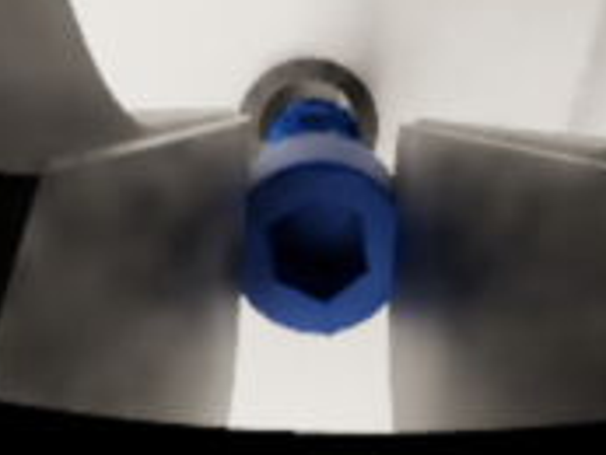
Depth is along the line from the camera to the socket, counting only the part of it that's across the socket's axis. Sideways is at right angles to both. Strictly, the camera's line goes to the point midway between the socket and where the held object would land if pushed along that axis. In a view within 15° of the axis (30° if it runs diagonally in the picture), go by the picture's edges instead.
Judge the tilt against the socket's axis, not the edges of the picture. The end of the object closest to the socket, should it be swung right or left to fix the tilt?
It should be swung left.
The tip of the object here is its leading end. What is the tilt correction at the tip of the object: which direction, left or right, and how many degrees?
Left, 8°
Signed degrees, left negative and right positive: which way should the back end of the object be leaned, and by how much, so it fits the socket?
+8°
